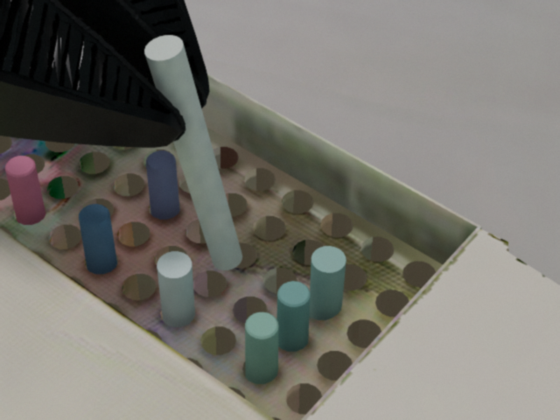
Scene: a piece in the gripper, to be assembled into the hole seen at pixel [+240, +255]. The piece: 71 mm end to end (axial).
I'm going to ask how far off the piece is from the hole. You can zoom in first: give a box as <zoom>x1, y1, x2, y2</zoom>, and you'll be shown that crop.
<zoom>160, 180, 320, 340</zoom>
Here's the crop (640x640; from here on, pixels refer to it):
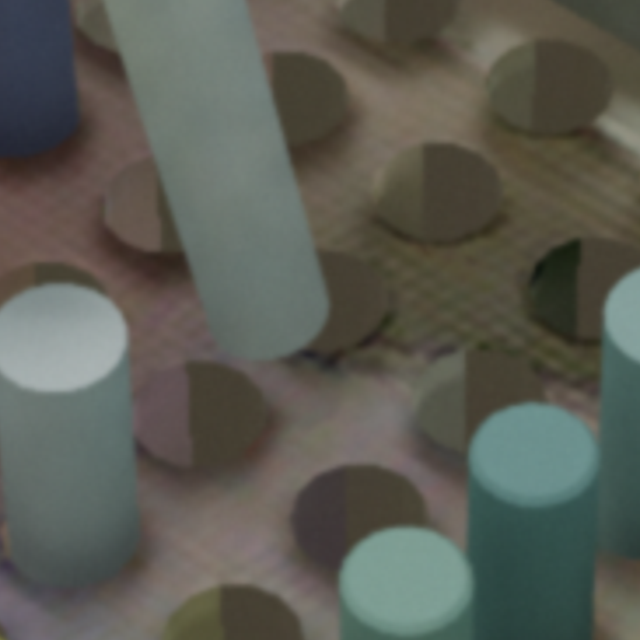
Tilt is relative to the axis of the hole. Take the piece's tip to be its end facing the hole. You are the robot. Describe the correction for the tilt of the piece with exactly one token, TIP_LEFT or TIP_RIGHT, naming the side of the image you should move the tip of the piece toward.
TIP_LEFT
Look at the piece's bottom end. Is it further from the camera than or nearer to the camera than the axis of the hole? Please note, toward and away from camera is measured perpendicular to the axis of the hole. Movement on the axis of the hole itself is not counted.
nearer
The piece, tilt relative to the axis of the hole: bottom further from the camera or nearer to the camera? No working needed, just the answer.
nearer
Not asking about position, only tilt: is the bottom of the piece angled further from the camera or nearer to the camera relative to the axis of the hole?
nearer
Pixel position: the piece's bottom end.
(270, 318)
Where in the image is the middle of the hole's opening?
(321, 300)
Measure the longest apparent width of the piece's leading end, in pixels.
121
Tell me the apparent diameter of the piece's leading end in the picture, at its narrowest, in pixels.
89
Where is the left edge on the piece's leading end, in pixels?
(210, 327)
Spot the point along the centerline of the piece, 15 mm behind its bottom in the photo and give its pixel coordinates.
(223, 162)
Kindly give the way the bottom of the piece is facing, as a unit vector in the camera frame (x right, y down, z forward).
[0.16, 0.68, 0.72]
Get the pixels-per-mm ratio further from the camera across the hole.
11.5
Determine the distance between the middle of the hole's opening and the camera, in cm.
31.2 cm
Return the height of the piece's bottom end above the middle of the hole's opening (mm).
7
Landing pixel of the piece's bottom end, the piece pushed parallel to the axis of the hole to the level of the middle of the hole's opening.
(273, 386)
